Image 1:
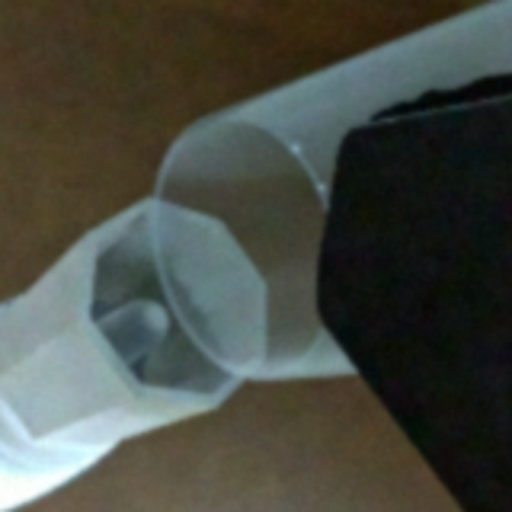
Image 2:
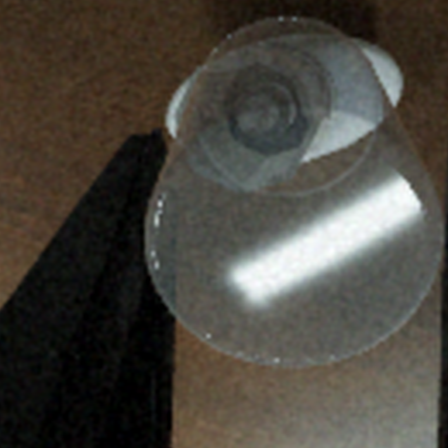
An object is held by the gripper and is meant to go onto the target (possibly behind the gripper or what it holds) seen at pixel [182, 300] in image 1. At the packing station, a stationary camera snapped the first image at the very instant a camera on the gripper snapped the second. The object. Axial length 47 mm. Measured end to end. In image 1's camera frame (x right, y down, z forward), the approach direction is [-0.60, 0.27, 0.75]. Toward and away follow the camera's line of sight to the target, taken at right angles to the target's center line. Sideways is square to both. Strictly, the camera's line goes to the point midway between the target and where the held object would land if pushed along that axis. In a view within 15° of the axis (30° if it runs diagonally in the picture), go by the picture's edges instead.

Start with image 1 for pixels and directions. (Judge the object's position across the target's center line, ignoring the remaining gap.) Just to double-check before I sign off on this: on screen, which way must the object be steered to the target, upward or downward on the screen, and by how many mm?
Downward, 0.7 mm
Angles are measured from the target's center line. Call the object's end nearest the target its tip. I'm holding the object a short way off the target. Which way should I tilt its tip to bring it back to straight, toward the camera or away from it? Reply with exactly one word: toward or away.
away
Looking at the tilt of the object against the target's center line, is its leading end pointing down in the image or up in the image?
up
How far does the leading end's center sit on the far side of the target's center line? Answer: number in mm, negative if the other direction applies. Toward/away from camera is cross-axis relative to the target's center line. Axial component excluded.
8.9
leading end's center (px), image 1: [259, 246]
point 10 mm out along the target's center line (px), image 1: [227, 272]
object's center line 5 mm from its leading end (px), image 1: [291, 239]
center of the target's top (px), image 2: [244, 122]
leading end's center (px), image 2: [287, 110]
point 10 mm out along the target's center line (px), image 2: [232, 129]
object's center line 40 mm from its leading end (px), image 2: [293, 226]
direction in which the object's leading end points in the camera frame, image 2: [0.02, -0.25, 0.97]
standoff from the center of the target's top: 6.5 mm
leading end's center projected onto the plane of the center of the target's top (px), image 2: [291, 107]
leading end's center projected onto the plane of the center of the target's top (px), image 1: [229, 264]
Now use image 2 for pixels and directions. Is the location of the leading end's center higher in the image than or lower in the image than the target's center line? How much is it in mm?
higher, 2.8 mm
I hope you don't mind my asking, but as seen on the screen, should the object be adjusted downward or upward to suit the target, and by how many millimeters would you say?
Downward, 2.8 mm
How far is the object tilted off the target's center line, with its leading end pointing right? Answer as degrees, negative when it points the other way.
-7
